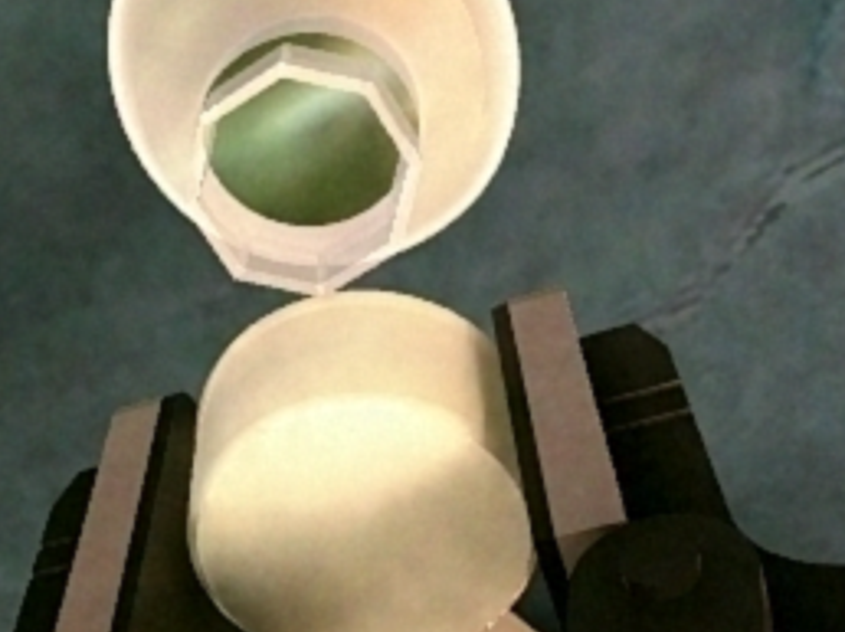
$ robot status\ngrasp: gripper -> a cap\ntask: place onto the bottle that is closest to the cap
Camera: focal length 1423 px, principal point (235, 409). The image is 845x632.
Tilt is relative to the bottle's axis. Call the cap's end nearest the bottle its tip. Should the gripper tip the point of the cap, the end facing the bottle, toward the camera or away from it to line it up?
Away from it
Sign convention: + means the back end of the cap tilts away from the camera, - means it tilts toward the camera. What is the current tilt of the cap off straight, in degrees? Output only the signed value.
+10
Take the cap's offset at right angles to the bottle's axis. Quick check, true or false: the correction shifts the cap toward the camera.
True
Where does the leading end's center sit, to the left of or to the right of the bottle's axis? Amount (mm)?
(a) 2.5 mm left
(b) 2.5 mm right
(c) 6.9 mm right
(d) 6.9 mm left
c
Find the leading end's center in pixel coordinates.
(360, 434)
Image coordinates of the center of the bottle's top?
(301, 184)
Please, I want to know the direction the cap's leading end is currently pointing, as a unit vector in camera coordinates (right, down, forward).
[0.06, -0.55, 0.83]
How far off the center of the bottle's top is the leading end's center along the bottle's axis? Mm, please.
Unclear from nearly end-on: roughly 24 to 41 mm. A side view would help.
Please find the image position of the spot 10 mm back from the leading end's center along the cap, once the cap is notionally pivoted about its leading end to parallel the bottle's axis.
(361, 480)
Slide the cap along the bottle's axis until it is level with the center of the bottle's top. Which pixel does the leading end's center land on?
(358, 338)
